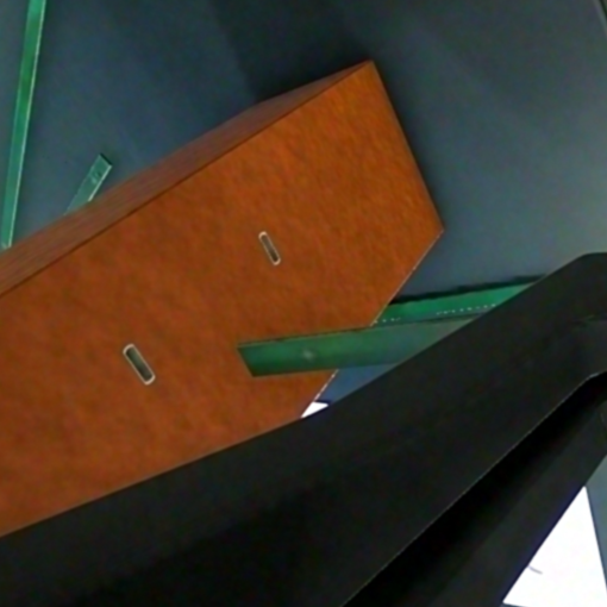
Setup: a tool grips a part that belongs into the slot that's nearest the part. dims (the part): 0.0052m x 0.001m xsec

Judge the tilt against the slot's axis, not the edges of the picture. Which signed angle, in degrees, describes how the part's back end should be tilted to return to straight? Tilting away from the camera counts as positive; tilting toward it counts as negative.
-9°

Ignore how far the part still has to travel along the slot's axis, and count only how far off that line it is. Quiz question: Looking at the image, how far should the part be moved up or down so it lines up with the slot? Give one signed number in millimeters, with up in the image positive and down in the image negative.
+0.7 mm

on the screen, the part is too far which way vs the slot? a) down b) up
a
